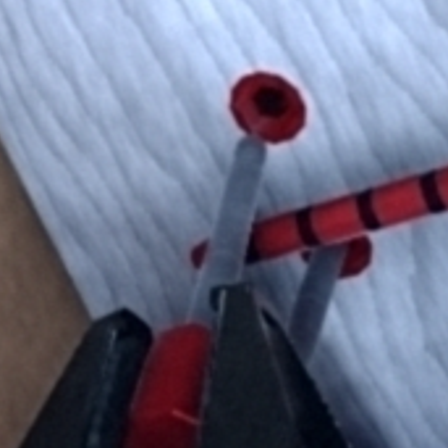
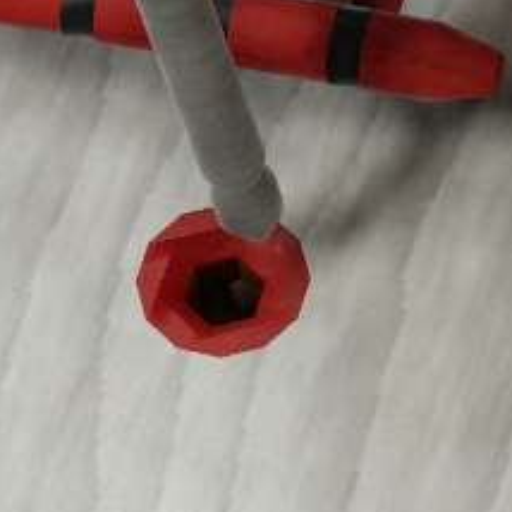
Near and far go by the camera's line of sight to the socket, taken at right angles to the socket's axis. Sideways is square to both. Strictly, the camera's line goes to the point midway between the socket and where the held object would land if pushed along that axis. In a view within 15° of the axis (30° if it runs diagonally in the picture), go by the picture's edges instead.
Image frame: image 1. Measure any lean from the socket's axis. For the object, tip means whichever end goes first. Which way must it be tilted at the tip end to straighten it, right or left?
right

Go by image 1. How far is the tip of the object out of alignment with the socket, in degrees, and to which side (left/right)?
7 degrees, left

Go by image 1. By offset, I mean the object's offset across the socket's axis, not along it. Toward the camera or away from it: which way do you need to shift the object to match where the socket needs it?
Toward

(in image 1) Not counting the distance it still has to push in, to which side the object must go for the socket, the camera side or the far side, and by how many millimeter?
To the camera side, 2.7 mm.

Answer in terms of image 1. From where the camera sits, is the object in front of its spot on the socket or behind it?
behind

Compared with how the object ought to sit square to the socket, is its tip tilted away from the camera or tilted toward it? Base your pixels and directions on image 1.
Away from the camera
